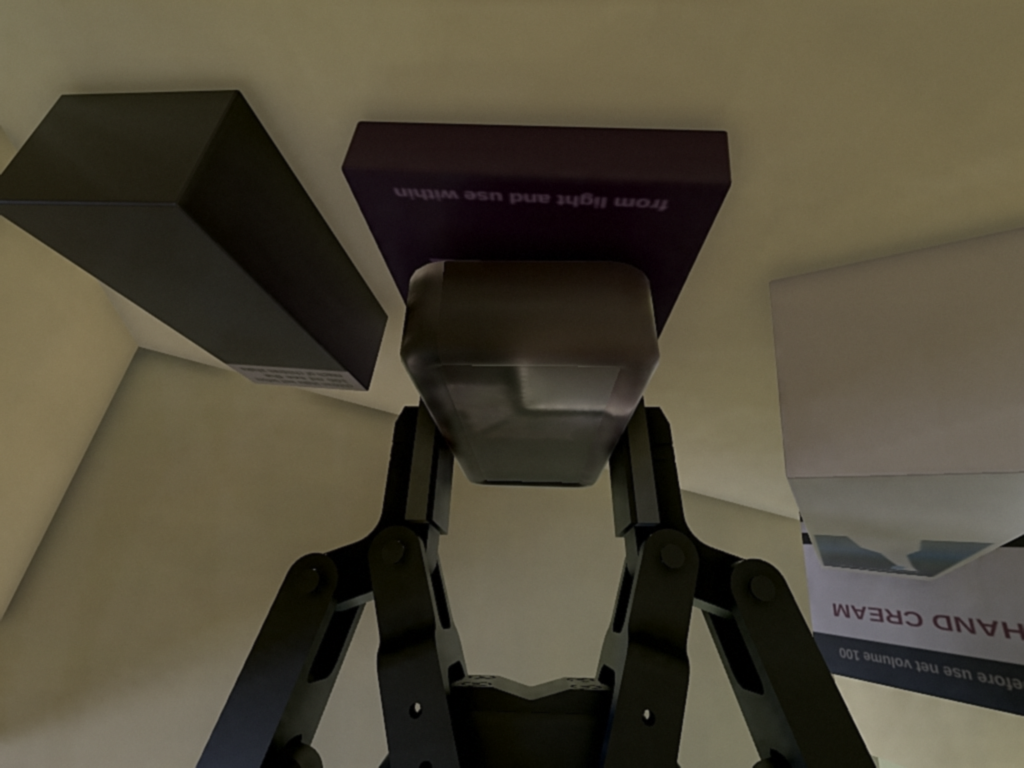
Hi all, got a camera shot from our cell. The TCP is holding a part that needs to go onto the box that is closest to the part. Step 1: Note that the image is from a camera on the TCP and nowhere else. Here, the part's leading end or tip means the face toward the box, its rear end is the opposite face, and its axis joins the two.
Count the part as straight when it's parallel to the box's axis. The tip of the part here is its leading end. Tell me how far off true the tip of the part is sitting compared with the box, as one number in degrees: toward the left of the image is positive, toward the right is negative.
5°
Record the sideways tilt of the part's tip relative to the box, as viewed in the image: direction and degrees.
Left, 5°
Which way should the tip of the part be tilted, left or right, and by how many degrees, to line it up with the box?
Right, 5 degrees
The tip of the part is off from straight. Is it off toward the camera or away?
away
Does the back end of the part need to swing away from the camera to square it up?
Yes
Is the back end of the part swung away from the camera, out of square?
No
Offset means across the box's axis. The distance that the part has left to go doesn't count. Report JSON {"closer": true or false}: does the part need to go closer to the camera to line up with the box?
{"closer": false}
